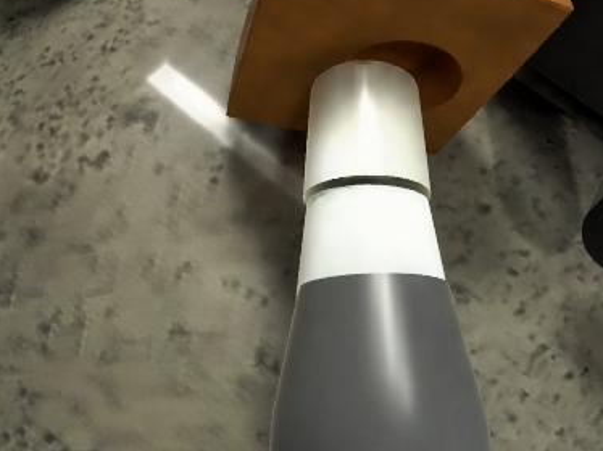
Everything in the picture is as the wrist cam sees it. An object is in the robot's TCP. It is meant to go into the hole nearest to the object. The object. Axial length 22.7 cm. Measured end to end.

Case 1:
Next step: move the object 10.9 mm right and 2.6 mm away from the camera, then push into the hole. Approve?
Not yet. Tilt the object's tail end 4 deg towards the camera, pivoting on its leading end. Then make that move, and push it straight in.
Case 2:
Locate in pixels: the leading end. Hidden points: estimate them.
[364, 85]
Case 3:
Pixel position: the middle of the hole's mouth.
[401, 80]
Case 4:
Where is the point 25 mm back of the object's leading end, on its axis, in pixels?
[367, 164]
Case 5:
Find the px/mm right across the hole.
3.3
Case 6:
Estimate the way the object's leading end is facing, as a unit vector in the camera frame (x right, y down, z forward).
[-0.05, -0.88, 0.47]
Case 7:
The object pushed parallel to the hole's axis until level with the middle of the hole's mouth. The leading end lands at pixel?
[364, 76]
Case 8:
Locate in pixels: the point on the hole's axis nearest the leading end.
[401, 90]
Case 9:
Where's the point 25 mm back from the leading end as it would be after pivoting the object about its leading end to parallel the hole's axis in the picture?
[365, 161]
